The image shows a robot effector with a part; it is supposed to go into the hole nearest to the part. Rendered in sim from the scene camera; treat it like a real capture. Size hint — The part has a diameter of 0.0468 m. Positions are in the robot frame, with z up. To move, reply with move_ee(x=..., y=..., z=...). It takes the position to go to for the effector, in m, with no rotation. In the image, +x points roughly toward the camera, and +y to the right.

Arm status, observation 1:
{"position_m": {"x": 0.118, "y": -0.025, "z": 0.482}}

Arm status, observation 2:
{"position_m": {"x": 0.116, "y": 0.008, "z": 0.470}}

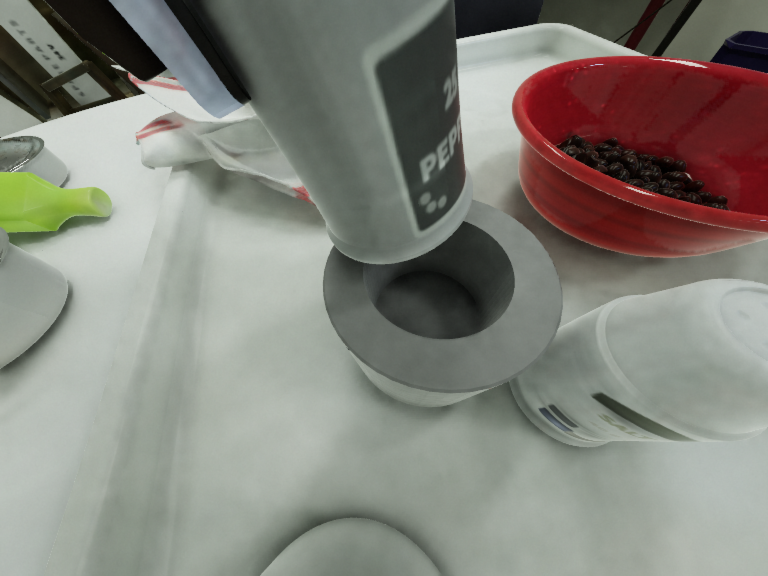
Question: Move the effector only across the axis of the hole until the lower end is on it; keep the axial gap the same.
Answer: move_ee(x=0.130, y=0.023, z=0.470)
